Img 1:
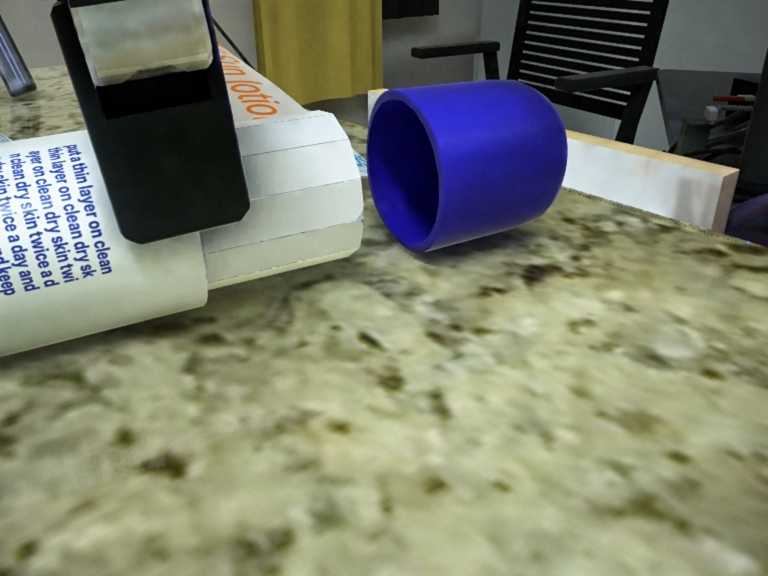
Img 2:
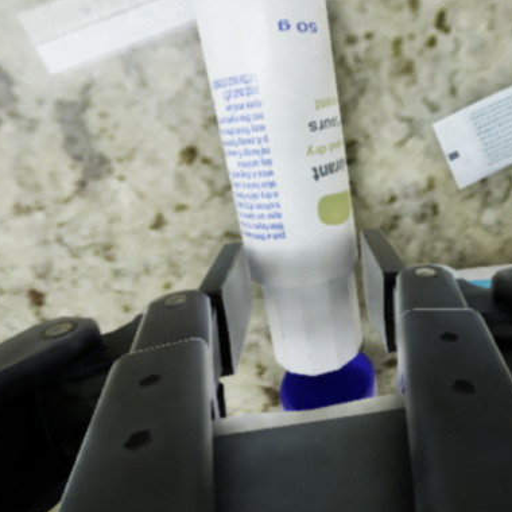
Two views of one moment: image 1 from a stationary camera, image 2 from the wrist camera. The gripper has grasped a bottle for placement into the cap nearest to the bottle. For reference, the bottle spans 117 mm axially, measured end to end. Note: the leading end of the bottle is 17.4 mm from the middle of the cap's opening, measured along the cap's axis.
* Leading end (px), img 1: (334, 184)
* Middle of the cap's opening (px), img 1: (400, 173)
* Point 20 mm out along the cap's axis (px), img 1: (322, 187)
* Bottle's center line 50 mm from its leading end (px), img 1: (96, 231)
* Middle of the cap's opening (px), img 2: (327, 378)
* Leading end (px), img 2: (318, 342)
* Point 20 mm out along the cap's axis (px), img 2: (319, 335)
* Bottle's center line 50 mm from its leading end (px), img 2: (297, 215)
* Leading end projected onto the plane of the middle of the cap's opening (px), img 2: (325, 380)
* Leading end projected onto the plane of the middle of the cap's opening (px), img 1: (402, 172)
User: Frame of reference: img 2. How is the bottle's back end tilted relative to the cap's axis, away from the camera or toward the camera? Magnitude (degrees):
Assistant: Away, 1.3°
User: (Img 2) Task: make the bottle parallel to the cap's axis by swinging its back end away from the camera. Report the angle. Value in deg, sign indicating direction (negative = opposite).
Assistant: -1.3
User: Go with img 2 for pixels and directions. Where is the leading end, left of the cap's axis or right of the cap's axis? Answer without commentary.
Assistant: Left
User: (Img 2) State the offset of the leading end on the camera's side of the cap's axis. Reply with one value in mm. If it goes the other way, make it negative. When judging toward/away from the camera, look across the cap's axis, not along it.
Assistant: 0.5
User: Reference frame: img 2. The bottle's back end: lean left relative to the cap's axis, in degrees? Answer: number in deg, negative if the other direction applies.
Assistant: -1.1
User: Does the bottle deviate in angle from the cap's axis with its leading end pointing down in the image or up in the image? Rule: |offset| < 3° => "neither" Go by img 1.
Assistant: neither
